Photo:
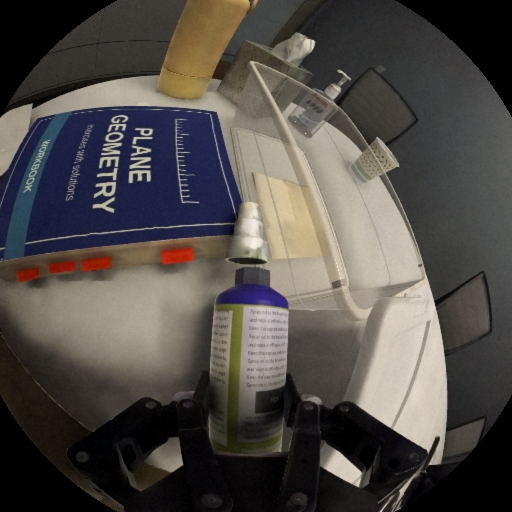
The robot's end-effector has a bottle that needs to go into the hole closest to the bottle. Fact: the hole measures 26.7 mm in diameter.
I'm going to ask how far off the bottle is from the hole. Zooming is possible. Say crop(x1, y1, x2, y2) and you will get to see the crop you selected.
crop(130, 230, 340, 440)
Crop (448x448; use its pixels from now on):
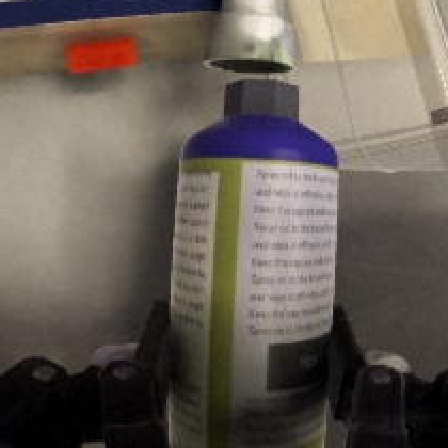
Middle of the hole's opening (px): [247, 66]
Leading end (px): [263, 90]
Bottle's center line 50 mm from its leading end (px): [255, 242]
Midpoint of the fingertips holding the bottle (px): [248, 323]
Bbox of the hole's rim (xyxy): [208, 58, 286, 73]
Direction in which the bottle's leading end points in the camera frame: [0.05, -0.93, 0.36]
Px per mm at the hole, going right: 2.9
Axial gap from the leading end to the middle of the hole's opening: 8 mm
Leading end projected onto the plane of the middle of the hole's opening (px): [264, 66]
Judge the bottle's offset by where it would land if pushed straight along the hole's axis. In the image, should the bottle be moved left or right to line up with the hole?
Left
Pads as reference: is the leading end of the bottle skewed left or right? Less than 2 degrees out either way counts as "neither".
neither
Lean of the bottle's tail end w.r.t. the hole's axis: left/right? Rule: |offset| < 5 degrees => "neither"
neither
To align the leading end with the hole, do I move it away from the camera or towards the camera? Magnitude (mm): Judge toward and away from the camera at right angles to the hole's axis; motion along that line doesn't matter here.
Hard to tell from this view: somewhere between 3 mm towards and 16 mm away. I'd look again from closer, or from another side.
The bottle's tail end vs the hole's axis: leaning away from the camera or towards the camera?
Towards
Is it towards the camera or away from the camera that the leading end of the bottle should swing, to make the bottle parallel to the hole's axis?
Towards
